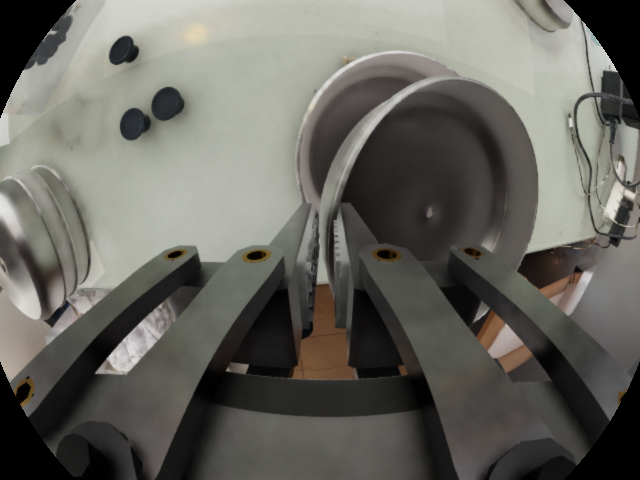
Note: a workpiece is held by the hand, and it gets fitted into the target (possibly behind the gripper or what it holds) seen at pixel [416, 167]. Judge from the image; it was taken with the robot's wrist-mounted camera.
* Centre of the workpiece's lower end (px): (428, 213)
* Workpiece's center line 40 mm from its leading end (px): (472, 234)
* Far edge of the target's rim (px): (481, 207)
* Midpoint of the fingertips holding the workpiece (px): (326, 230)
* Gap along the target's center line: 14 mm
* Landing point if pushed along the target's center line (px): (417, 206)

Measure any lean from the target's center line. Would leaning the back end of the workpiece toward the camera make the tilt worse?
No

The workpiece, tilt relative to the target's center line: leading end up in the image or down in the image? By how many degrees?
Down, 6°

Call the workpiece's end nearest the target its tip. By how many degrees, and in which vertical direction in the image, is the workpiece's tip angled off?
6° down

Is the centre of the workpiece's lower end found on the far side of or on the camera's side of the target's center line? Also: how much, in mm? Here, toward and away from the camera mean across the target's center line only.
Far side, 14 mm

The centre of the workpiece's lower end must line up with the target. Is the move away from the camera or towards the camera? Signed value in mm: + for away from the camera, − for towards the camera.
-14
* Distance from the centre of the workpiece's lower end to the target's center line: 27 mm
